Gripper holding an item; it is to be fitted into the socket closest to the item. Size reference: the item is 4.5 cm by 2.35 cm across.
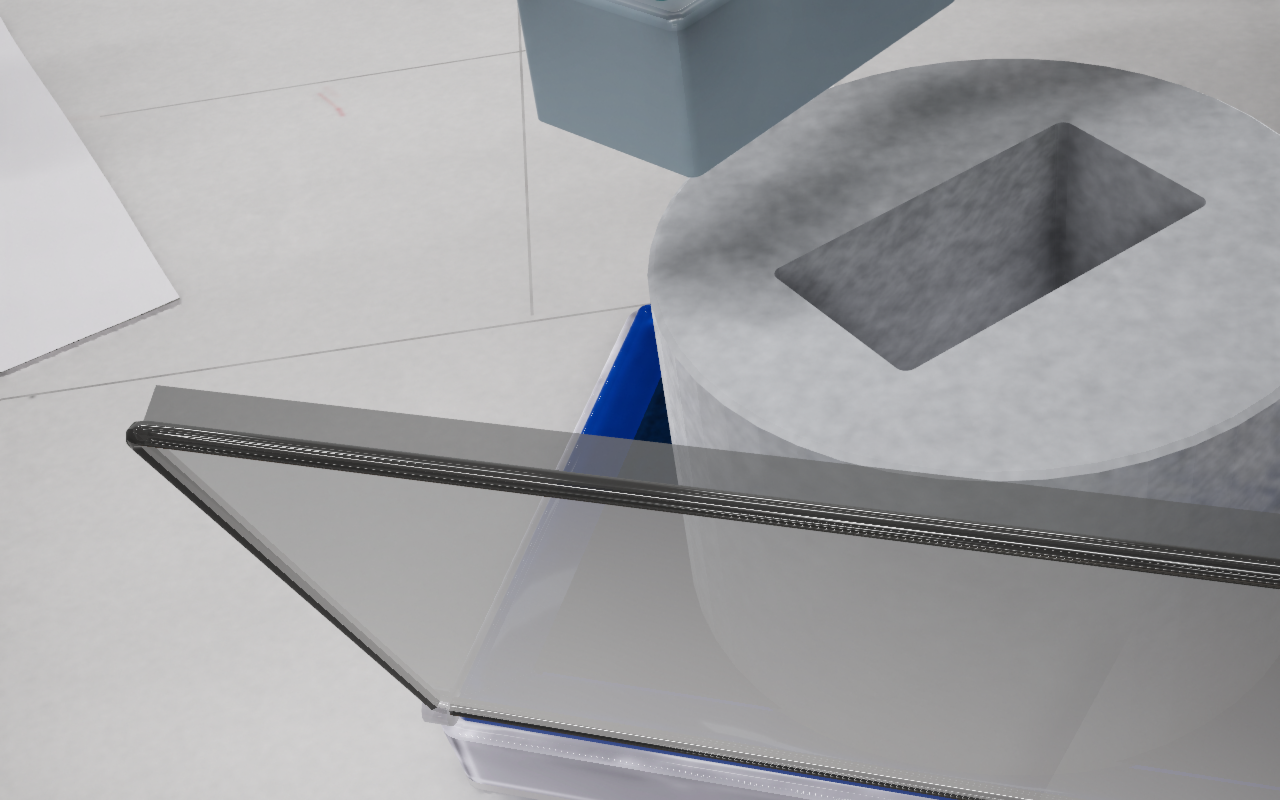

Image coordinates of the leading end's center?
(751, 59)
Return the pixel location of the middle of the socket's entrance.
(990, 237)
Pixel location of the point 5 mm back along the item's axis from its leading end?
(747, 17)
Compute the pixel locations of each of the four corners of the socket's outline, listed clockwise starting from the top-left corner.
(769, 272), (1063, 119), (1211, 202), (904, 374)
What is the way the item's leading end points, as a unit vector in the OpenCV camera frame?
[0.12, 0.78, 0.61]
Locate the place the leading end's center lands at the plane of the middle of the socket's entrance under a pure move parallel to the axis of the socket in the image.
(769, 240)
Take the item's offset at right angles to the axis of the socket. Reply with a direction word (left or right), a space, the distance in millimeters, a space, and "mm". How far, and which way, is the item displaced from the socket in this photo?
left 25.7 mm
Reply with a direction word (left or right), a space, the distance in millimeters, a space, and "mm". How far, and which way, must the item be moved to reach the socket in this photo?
right 25.7 mm
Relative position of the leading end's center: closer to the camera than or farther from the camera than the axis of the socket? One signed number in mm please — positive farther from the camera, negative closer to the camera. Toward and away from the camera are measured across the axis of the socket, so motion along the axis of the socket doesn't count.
2.0
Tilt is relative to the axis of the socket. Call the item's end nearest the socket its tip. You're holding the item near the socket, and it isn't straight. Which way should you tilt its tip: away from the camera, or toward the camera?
away
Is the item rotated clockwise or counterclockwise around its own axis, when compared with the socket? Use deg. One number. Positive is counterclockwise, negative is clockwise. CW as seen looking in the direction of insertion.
14
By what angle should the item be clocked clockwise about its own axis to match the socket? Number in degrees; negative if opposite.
14
